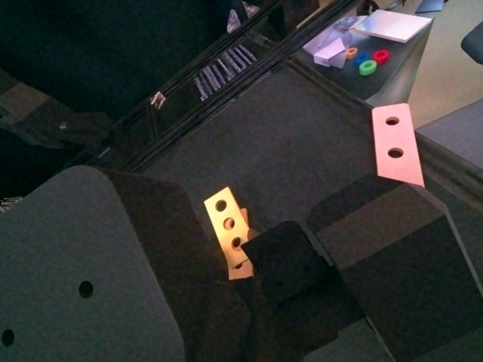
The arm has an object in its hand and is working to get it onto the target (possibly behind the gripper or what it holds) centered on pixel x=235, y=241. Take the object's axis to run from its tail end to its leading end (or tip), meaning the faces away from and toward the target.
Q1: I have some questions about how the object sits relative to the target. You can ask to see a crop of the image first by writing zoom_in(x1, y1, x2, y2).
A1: zoom_in(140, 150, 310, 320)
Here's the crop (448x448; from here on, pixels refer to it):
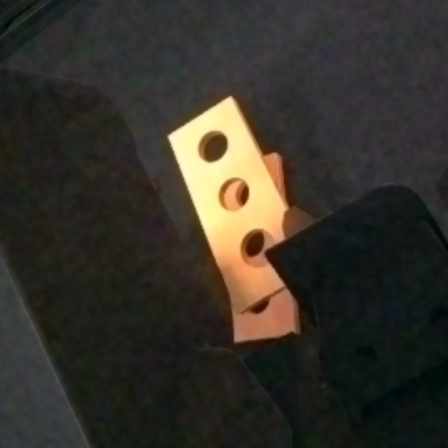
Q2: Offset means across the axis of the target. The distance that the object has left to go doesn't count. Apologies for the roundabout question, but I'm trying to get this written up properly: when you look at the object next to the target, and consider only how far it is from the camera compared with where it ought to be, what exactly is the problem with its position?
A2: It's too close to the camera
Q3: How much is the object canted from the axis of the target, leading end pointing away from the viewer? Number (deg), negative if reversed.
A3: 6
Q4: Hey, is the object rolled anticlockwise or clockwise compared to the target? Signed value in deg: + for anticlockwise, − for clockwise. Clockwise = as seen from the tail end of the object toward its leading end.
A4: 19
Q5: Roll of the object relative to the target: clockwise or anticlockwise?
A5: anticlockwise
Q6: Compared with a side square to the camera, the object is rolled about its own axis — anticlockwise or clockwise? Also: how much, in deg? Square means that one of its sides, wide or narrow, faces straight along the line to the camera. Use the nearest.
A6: clockwise, 34 degrees
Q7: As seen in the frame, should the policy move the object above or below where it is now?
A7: Below
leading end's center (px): (238, 197)
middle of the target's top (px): (252, 241)
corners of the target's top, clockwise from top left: (216, 167), (277, 151), (296, 335), (223, 345)
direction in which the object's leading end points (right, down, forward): [0.35, 0.41, 0.84]
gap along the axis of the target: 30 mm
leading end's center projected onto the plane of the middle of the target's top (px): (275, 216)
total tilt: 6 degrees
